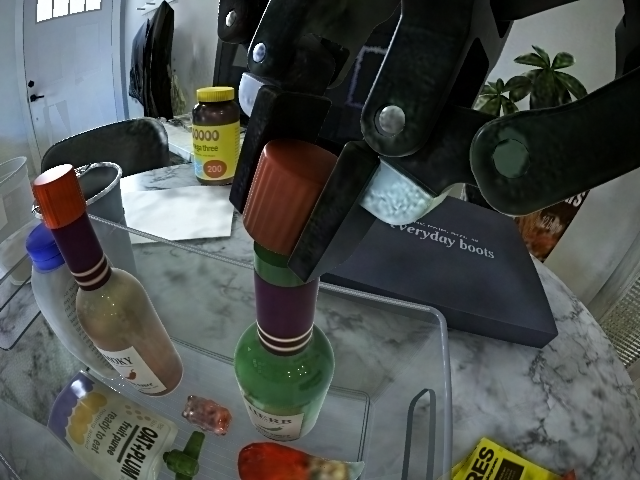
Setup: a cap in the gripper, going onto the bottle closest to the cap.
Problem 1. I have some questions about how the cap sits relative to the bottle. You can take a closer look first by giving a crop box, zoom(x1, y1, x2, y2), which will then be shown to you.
zoom(190, 110, 380, 300)
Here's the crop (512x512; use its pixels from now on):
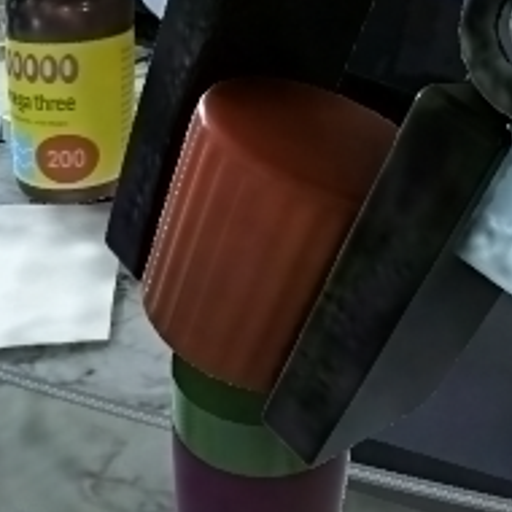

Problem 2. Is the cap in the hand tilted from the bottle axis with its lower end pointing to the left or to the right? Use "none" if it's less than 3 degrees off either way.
Left

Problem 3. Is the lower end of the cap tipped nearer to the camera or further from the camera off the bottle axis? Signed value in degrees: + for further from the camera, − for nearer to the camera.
3

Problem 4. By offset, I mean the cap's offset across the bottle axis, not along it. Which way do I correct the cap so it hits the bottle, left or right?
right
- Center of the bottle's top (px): (264, 361)
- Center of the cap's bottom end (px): (251, 311)
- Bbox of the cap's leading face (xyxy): [140, 242, 356, 396]
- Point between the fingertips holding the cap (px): (266, 324)
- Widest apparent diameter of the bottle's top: 187 px
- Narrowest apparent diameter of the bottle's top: 119 px
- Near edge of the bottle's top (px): (262, 427)
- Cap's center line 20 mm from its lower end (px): (321, 149)
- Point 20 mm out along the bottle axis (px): (274, 197)
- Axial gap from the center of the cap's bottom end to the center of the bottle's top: 0.0064 m
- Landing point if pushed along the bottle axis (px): (250, 359)
